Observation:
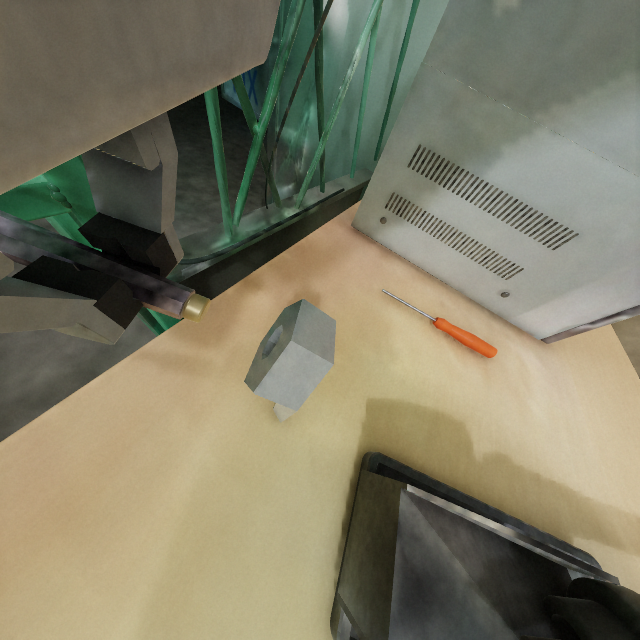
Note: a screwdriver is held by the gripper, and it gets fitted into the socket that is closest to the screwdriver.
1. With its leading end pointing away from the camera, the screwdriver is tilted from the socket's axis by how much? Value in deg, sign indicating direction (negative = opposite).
-3
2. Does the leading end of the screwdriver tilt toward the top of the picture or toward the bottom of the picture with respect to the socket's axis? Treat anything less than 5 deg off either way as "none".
Up
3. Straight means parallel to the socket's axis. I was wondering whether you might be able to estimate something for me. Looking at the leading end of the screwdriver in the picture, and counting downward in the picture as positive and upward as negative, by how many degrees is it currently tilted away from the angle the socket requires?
-8°
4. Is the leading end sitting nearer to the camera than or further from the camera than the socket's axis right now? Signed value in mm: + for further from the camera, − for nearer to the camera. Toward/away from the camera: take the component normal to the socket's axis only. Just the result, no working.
6.5
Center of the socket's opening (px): (272, 341)
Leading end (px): (205, 311)
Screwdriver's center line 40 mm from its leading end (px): (66, 258)
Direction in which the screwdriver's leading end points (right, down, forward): [0.85, 0.39, 0.36]
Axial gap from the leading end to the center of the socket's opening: 26.4 mm
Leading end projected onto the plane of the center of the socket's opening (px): (266, 343)
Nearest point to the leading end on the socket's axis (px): (206, 306)
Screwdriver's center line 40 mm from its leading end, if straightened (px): (73, 241)
